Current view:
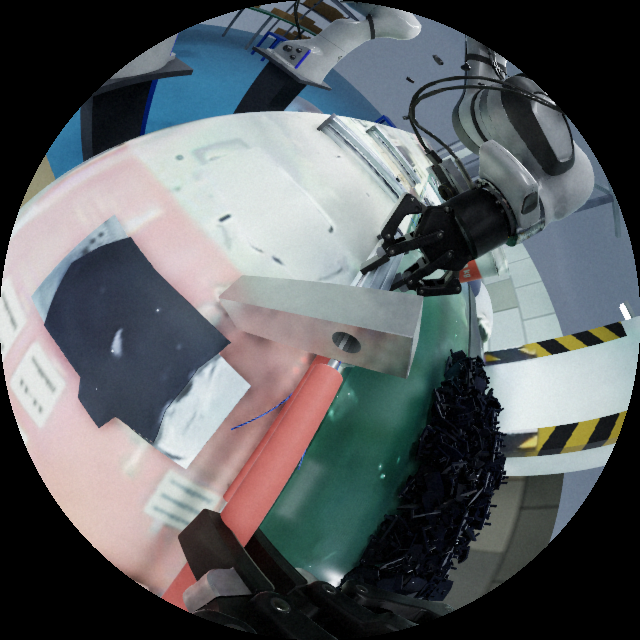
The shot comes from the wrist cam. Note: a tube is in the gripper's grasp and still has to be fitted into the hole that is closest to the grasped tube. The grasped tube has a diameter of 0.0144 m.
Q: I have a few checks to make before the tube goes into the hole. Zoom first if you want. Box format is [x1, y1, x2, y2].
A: [260, 330, 430, 500]
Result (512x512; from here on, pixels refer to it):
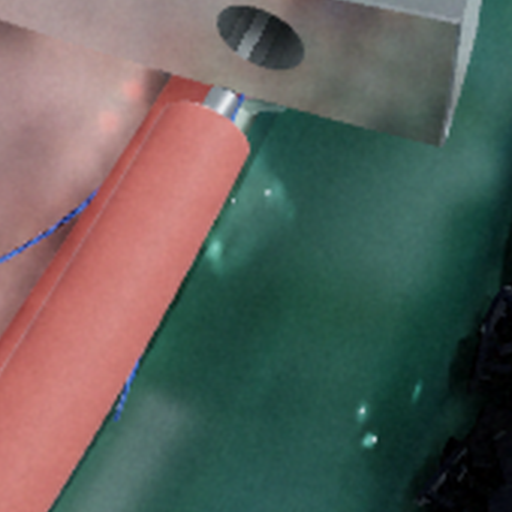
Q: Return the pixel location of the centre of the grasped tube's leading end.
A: (225, 94)
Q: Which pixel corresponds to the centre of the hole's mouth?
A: (259, 38)
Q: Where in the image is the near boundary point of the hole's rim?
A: (273, 14)
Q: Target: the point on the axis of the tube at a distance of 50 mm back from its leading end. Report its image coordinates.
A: (57, 386)
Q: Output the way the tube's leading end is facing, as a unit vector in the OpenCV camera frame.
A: [0.45, -0.68, 0.58]
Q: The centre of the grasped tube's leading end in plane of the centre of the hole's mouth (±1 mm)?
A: no
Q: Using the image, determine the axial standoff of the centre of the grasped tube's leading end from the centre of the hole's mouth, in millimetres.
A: 10.0 mm
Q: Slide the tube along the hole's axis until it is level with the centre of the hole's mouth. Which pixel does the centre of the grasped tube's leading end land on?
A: (252, 47)
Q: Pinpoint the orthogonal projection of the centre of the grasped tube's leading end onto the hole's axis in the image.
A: (233, 87)
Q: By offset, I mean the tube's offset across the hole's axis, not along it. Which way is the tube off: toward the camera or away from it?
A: Away from the camera, 3.2 mm.
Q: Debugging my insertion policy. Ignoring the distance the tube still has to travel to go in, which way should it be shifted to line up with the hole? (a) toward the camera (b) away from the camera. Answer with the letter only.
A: a
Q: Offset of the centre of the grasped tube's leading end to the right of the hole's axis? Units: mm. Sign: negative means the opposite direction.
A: -0.4
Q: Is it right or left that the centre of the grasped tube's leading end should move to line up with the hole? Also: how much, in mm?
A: right, 0.4 mm
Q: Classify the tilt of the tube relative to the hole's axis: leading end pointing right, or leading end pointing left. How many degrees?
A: left, 1°
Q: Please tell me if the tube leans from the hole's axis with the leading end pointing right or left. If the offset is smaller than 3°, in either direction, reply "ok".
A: ok
